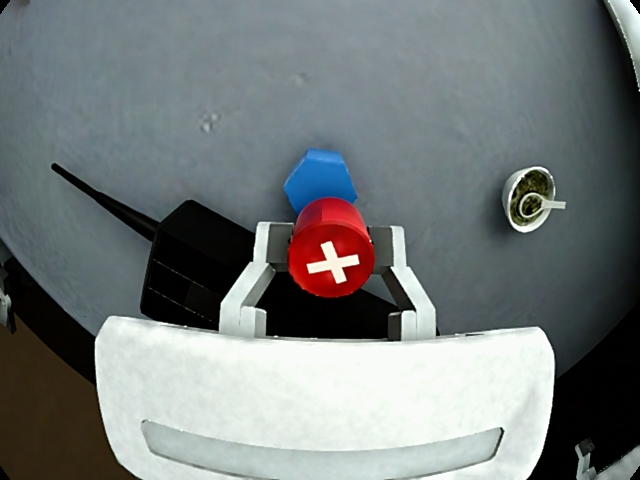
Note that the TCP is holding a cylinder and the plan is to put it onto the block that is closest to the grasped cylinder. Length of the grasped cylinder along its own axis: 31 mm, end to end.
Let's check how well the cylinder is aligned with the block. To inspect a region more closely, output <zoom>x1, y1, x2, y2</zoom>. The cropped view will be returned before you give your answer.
<zoom>190, 80, 420, 310</zoom>
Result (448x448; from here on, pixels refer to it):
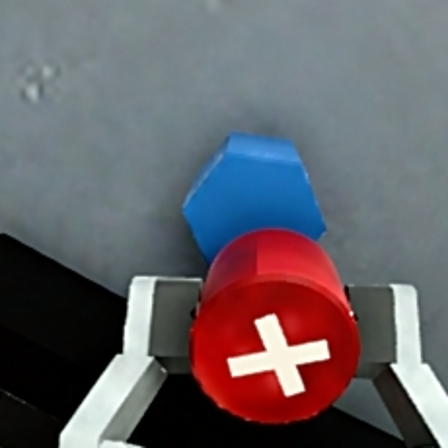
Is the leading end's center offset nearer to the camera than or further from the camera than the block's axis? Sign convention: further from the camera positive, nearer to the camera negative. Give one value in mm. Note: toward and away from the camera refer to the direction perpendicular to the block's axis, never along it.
16.8
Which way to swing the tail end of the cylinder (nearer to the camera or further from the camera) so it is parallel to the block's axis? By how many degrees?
4 deg further
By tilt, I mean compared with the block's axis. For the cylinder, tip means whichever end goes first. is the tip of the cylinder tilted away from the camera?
yes
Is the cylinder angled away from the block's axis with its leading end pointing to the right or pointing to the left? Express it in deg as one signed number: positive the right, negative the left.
1
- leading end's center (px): (272, 292)
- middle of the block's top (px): (255, 220)
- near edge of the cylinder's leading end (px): (268, 227)
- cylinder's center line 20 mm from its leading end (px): (273, 330)
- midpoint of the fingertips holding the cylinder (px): (273, 284)
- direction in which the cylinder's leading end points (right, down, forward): [0.02, -0.40, 0.91]
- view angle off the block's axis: 18 deg
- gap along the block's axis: 2.9 mm
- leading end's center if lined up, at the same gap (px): (255, 224)
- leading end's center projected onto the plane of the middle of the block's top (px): (272, 287)
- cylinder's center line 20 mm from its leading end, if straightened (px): (276, 336)
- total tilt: 4 deg
